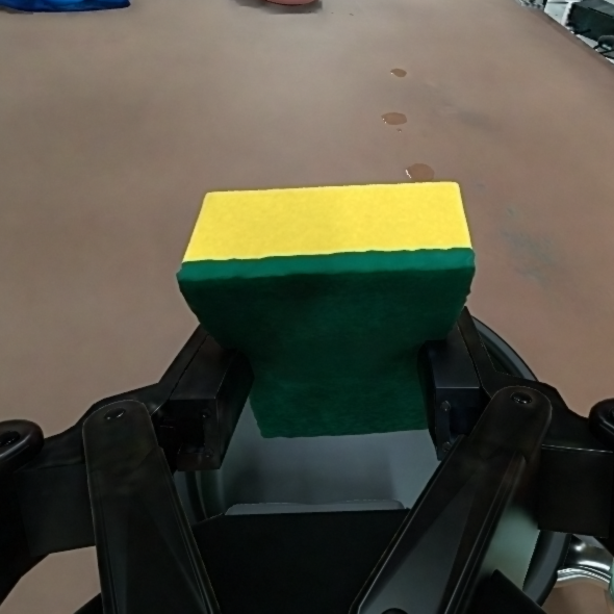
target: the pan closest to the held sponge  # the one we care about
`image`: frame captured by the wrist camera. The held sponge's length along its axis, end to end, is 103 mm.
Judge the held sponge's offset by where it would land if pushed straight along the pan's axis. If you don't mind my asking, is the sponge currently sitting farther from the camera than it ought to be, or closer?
closer
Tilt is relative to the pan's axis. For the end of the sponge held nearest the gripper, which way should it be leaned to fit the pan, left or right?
right
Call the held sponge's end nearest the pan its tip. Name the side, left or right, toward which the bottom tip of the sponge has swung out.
right
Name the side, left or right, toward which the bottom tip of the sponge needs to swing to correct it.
left
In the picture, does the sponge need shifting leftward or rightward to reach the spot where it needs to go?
It needs shifting rightward.
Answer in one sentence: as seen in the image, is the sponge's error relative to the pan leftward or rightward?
Its error is leftward.
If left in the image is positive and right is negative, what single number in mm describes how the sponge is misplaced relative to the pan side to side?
+17 mm
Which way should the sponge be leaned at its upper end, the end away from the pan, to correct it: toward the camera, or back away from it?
Back away from it
